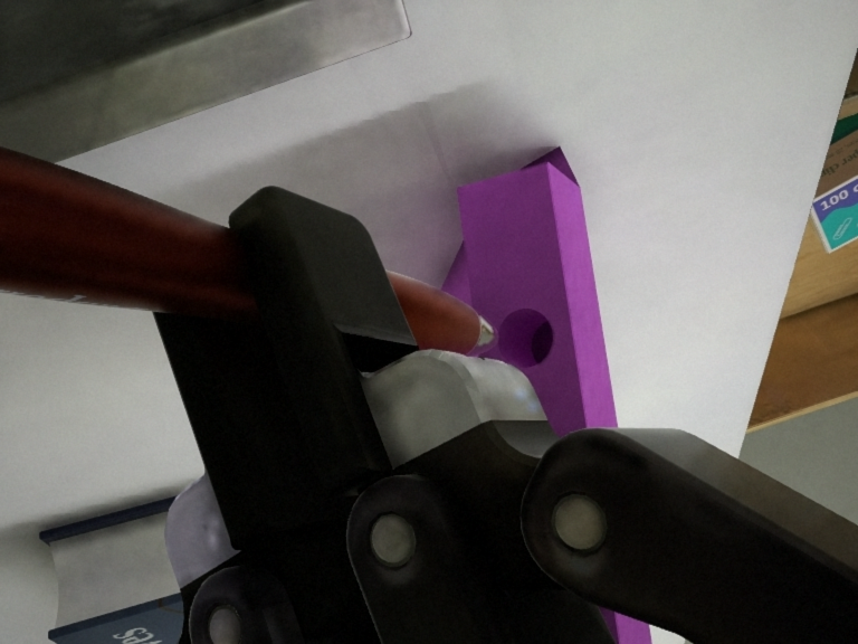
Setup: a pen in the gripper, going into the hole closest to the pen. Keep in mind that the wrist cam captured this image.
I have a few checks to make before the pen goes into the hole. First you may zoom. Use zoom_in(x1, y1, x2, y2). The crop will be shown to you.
zoom_in(390, 240, 700, 550)
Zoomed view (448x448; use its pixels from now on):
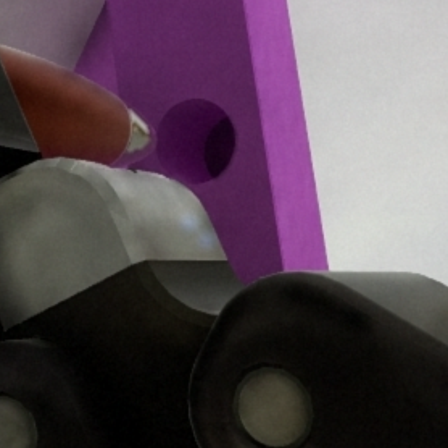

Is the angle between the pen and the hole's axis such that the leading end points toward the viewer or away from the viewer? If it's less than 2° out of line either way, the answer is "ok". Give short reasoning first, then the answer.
If it were straight, the pen would be seen about 24° from end-on
It's seen about 25° from end-on
Its back end leans 25 - 24 = 1° away from the viewer, so its leading end points toward the viewer
Answer: ok

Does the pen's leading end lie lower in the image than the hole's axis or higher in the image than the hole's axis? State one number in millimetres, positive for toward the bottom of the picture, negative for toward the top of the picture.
1.7

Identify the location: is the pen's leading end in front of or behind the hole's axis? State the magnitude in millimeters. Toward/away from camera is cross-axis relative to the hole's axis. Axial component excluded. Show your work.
Leading end at (145,141), hole at (194,141)
Gap along the axis ≈ 32.1 mm
Pushed straight in, it lands at (223,158)
Its miss has a component of 32.2 px toward the viewer
Scale that way ≈ 5.76 px/mm
Offset = 32.2 / 5.76 = 5.6 mm
Answer: in front, 5.6 mm

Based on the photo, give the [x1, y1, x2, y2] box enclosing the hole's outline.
[155, 98, 235, 183]

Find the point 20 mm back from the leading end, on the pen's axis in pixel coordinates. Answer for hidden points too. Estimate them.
(80,125)

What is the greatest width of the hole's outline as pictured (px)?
86 px

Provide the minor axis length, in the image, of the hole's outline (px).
79 px

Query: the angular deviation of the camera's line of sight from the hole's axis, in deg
22°

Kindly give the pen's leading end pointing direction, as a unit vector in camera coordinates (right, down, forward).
[0.47, 0.12, 0.88]
